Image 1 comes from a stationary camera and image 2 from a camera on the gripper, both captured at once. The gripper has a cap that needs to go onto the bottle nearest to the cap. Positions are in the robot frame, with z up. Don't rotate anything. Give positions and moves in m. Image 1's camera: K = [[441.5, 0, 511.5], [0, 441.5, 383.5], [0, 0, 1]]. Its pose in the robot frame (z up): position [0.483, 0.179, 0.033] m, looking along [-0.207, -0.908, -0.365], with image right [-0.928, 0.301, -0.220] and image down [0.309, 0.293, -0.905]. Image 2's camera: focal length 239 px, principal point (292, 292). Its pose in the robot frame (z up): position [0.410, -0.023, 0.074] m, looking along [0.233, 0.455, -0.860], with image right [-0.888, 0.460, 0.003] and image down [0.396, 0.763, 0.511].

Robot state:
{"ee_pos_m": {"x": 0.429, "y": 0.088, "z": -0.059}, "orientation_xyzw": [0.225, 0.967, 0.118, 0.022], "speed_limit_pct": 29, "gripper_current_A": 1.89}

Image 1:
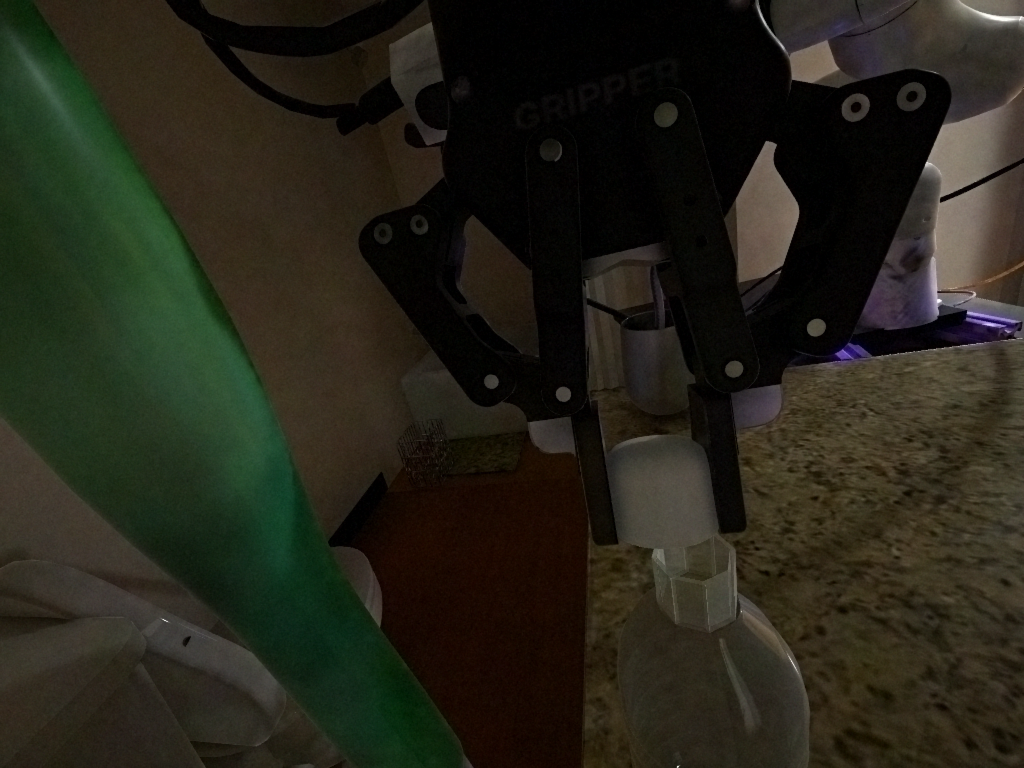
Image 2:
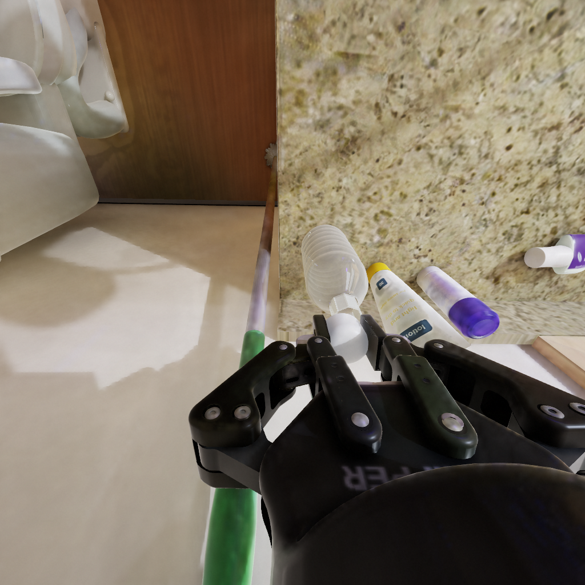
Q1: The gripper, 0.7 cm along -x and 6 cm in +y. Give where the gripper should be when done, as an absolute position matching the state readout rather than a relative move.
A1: {"x": 0.422, "y": 0.148, "z": -0.059}
